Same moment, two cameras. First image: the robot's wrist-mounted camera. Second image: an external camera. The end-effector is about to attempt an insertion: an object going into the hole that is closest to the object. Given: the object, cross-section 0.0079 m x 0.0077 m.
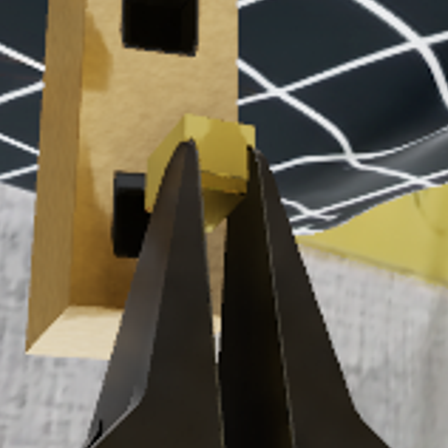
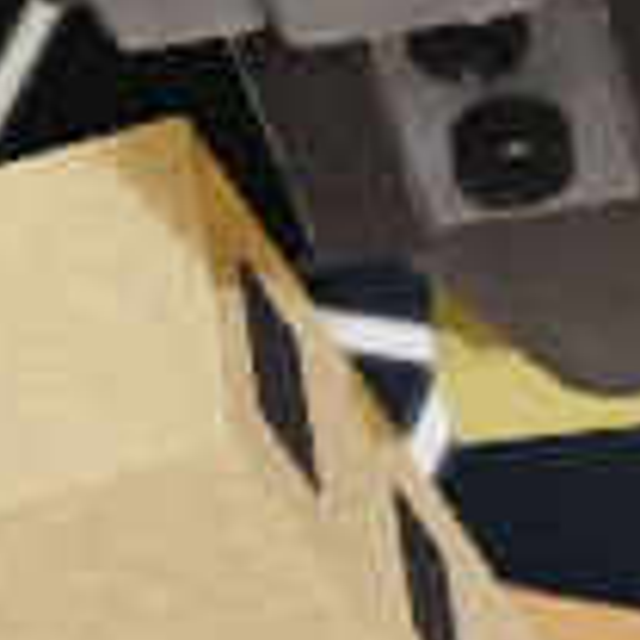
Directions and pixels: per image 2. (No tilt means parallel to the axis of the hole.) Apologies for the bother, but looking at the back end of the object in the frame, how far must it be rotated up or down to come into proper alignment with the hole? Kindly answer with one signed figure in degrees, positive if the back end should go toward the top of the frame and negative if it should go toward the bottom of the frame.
+8°
